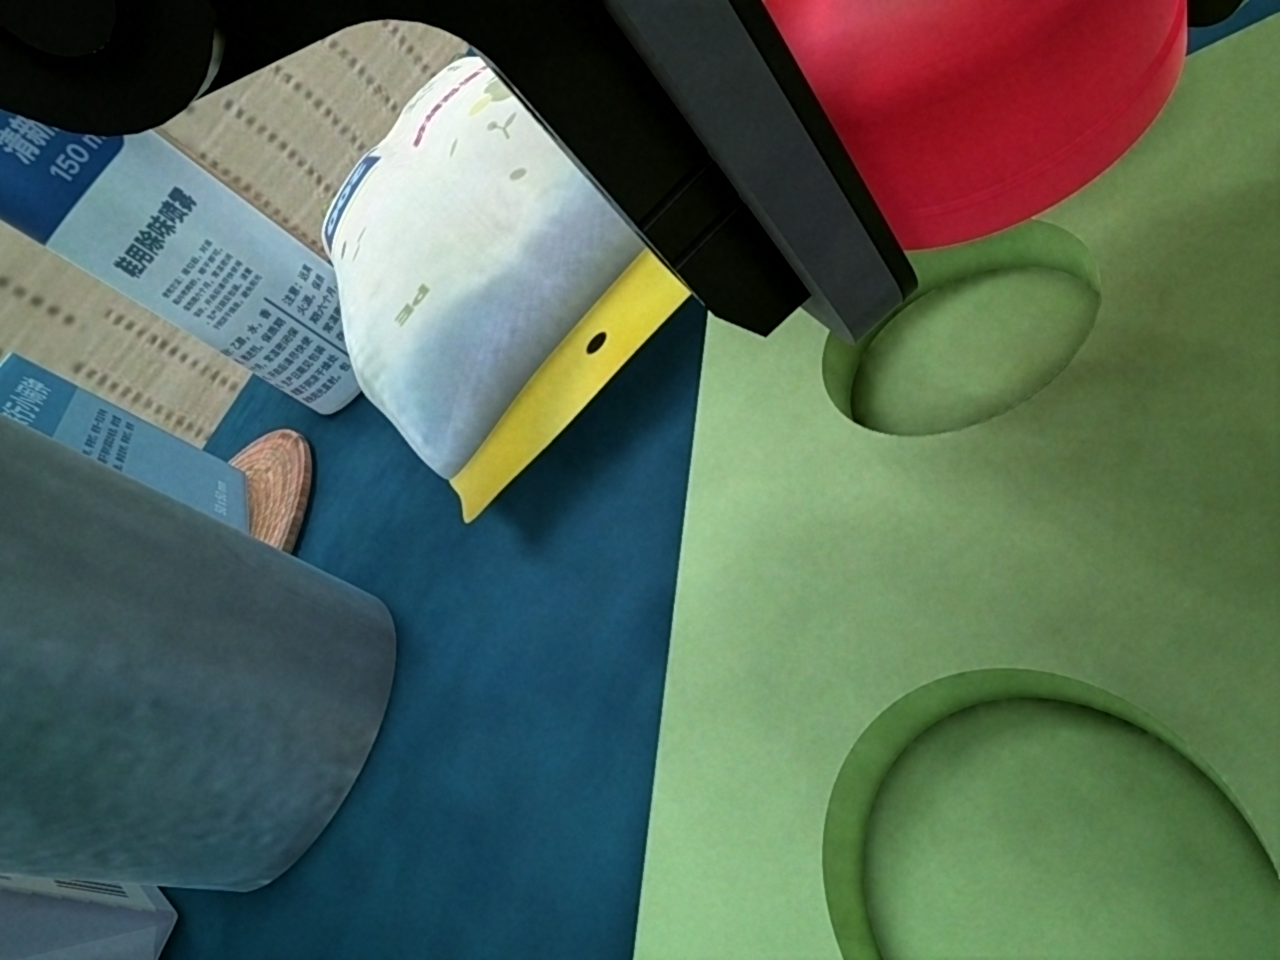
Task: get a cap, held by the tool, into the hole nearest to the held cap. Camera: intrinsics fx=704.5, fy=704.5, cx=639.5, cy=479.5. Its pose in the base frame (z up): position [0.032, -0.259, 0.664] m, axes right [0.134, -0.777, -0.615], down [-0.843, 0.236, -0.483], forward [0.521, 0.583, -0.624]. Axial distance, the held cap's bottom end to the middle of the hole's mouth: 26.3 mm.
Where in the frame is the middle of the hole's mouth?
(944,322)

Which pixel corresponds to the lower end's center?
(967,109)

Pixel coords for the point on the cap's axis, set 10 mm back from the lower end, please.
(938,7)

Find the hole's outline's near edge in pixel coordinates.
(984,420)

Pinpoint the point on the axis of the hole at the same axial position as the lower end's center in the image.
(852,156)

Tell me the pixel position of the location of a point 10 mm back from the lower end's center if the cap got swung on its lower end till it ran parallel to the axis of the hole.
(926,7)

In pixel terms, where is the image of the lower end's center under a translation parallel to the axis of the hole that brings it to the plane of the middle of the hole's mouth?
(1044,301)

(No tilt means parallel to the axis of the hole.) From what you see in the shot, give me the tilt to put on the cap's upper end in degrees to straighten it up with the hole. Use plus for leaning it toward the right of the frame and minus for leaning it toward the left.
-3.5°

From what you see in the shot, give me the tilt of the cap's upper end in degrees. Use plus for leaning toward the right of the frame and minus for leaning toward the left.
3.5°

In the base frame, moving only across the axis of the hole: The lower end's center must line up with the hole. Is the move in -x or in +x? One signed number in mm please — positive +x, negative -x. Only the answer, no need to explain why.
+2

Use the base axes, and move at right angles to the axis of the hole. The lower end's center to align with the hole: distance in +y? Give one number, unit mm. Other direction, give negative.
+11

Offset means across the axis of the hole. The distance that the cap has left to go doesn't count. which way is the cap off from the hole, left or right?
right

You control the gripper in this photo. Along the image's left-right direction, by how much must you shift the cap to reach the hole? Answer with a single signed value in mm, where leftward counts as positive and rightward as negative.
+10 mm

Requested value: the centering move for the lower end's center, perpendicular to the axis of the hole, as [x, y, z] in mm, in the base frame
[2.0, 10.6, 0.0]

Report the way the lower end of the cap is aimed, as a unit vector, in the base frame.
[0.10, 0.08, -0.99]

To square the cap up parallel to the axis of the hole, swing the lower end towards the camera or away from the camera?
Towards

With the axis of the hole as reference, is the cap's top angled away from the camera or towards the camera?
Towards

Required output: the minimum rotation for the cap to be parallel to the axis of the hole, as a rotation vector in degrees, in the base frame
[-5, 6, 0]

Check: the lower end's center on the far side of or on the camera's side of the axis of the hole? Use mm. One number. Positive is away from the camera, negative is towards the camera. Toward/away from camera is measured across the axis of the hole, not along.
-4

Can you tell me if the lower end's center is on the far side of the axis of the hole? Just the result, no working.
No

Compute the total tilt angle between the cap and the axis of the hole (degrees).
7.2 degrees
